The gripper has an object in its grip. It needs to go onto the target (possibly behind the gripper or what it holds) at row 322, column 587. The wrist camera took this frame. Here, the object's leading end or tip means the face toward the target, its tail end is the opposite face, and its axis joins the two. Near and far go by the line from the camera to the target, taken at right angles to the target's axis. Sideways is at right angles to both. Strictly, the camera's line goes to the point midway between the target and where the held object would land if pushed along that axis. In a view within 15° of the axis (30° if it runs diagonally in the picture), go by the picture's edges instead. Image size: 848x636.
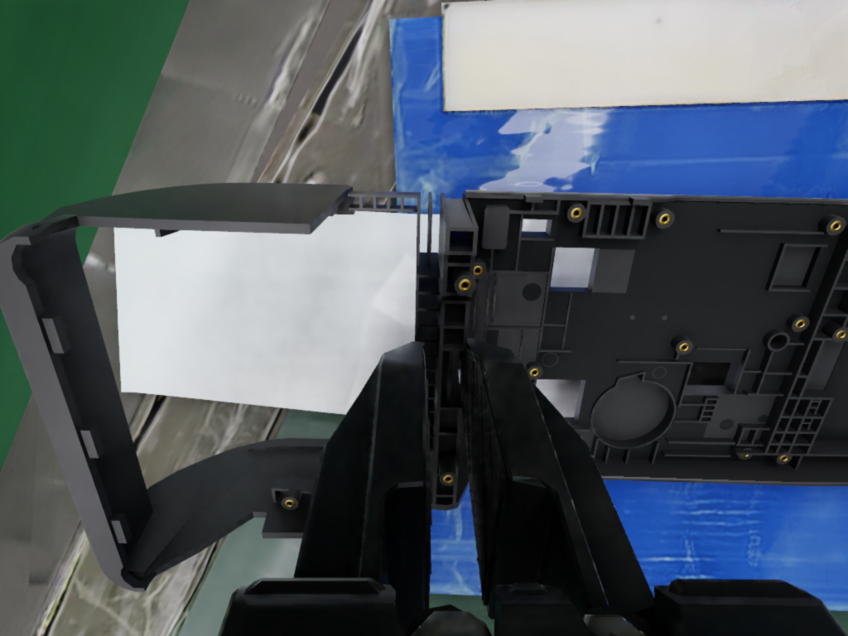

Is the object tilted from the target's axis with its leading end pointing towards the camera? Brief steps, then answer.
Leading end at (611, 337)
30 mm back along its center line: (664, 403)
If it were straight, that would be at (658, 360)
The difference has a component of 30.3 px away from the camera
At about 4.96 px/mm, that's 30.3 / 4.96 = 6.1 mm
Its tail end leans asin(6.1 / 30) = 12° that way, so its leading end points towards the camera
So: Yes
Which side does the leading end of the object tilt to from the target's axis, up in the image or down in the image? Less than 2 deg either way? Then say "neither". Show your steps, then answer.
Leading end at (611, 337)
30 mm back along its center line: (664, 403)
If it were straight, that would be at (658, 360)
The difference has a component of 36.4 px down in the image
At about 4.93 px/mm, that's 36.4 / 4.93 = 7.4 mm
Its tail end leans asin(7.4 / 30) = 14° that way, so its leading end points up in the image
So: Up
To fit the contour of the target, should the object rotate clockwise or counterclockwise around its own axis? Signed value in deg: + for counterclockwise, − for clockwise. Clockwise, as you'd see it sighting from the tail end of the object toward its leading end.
1
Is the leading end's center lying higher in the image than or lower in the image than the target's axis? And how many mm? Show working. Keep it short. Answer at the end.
Leading end at (611, 337), target at (587, 322)
Gap along the axis ≈ 25.0 mm
Pushed straight on, it lands at (586, 325)
Its miss has a component of 2.8 px down in the image
Scale that way ≈ 3.2 px/mm
Offset = 2.8 / 3.2 = 0.9 mm
So: 0.9 mm lower
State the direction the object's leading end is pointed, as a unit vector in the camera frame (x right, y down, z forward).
[0.00, -0.42, 0.91]
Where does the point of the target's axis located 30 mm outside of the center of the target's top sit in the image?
(618, 336)
